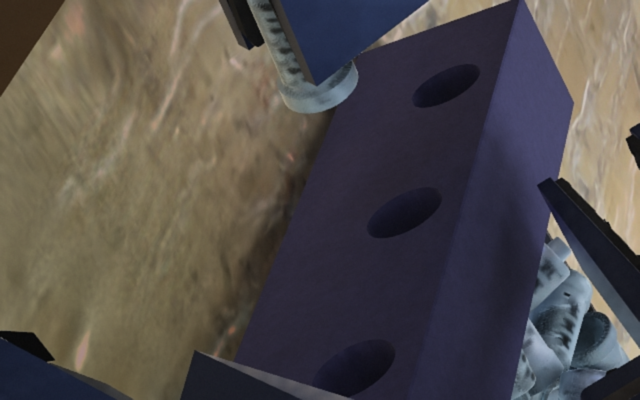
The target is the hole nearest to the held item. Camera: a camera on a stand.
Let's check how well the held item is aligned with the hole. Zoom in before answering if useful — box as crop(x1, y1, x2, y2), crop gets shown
crop(200, 20, 490, 310)
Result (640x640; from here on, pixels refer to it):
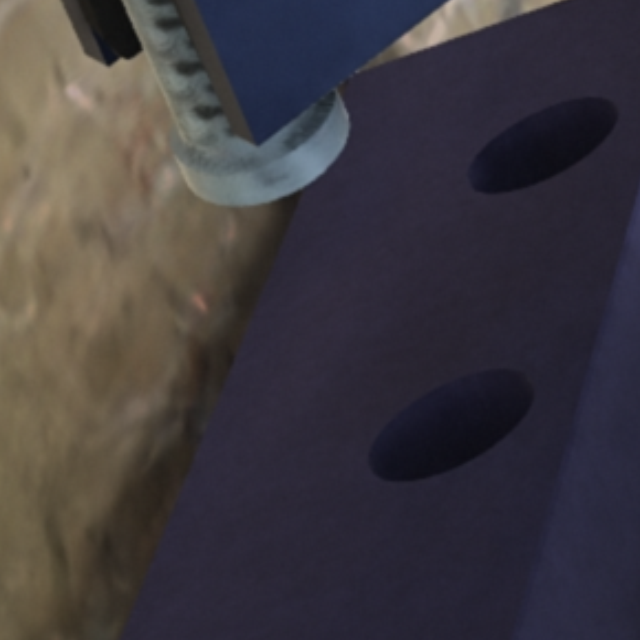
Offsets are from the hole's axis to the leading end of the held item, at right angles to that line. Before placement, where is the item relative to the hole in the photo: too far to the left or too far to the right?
It's too far to the left.
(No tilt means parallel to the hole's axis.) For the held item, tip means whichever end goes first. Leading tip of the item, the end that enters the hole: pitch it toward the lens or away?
Toward the lens
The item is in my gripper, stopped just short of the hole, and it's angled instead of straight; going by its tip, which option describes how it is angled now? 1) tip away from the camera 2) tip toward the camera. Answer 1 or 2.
1
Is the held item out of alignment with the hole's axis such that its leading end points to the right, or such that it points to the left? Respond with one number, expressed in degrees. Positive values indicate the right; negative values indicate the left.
-4.0
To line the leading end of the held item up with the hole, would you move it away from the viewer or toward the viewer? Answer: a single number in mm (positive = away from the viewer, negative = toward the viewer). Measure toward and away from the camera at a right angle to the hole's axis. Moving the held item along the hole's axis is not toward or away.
-7.1
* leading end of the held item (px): [268, 150]
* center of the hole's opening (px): [451, 424]
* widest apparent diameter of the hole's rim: 185 px
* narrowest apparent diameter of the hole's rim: 80 px
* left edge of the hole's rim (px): [369, 469]
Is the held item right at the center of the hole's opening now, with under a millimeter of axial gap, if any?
no
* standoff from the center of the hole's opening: 33.1 mm
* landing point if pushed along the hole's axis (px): [411, 412]
